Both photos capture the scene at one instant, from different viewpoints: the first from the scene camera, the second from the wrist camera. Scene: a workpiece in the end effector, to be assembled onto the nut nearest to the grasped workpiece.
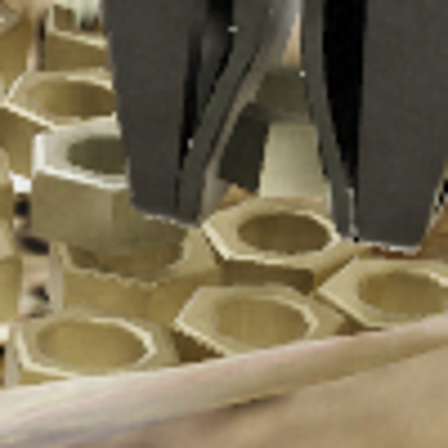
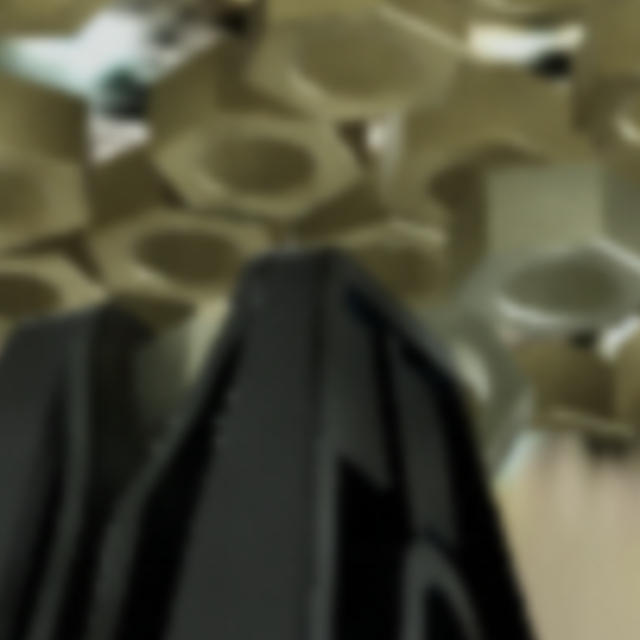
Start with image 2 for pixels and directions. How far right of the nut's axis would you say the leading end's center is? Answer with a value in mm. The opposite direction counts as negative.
-0.3
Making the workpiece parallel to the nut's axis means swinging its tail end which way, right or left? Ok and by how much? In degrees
0°
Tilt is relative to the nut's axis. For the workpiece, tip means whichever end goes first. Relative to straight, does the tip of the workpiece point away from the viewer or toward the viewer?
toward
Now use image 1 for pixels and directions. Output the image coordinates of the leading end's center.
[278, 167]
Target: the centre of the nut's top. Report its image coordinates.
[260, 318]
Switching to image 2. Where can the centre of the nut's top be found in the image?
[256, 170]
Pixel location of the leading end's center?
[244, 355]
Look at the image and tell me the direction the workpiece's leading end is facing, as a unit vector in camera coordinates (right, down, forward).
[0.02, -0.80, 0.60]
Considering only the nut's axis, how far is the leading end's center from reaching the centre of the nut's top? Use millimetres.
8.2 mm
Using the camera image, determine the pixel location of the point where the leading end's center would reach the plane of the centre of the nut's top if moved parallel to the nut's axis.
[250, 167]
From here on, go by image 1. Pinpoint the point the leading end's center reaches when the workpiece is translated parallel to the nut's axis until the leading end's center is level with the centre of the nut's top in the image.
[261, 321]
